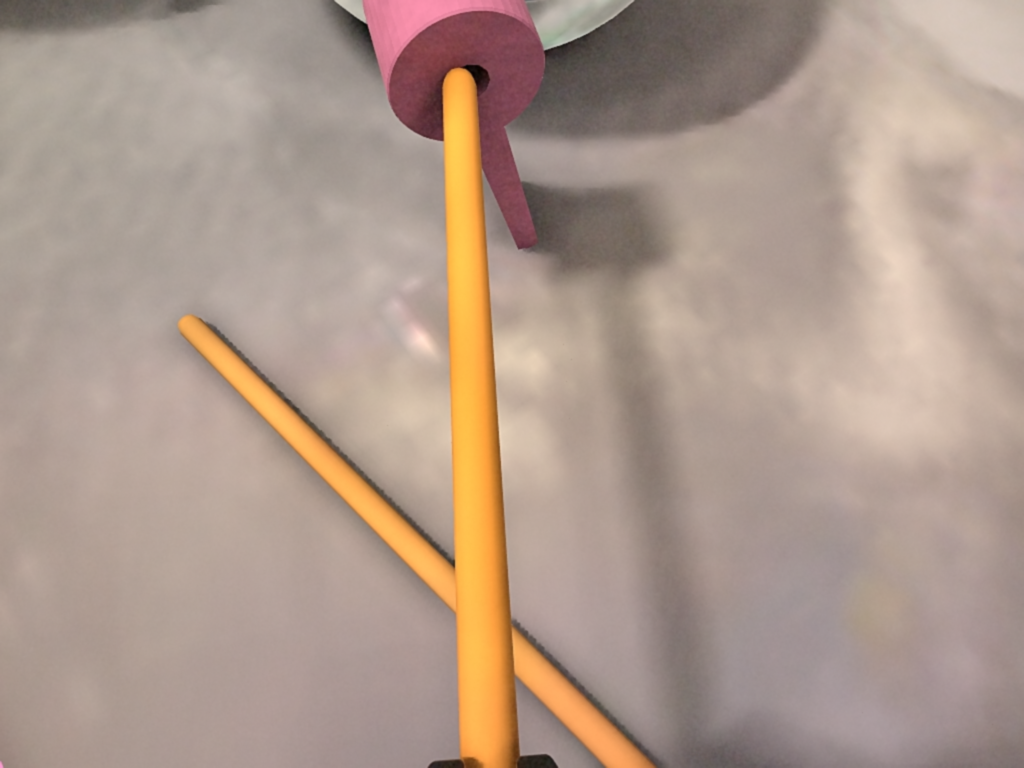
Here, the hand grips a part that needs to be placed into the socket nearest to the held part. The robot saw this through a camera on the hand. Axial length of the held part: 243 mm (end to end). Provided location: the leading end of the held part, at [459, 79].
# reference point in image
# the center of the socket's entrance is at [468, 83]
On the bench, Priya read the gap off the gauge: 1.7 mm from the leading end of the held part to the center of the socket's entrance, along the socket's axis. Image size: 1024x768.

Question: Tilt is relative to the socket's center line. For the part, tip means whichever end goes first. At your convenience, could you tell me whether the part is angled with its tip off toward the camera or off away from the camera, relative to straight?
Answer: Away
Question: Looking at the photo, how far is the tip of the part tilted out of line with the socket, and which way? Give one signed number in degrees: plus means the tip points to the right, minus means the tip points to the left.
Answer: 11°
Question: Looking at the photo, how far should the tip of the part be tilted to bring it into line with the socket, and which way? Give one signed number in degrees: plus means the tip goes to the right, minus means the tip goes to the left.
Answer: -11°
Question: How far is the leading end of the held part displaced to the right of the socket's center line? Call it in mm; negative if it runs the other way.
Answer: -1.4
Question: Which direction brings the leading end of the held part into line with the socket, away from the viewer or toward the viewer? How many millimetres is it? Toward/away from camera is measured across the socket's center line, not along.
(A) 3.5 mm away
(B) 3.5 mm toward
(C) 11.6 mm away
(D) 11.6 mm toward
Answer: A
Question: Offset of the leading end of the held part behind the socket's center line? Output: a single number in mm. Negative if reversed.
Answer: -3.5
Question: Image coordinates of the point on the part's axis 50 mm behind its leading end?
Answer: [469, 300]
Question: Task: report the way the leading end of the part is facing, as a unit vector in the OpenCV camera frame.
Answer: [-0.07, -0.92, 0.40]
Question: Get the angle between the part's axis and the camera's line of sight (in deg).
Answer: 41°
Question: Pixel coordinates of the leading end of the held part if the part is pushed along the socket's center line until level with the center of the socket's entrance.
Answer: [457, 72]
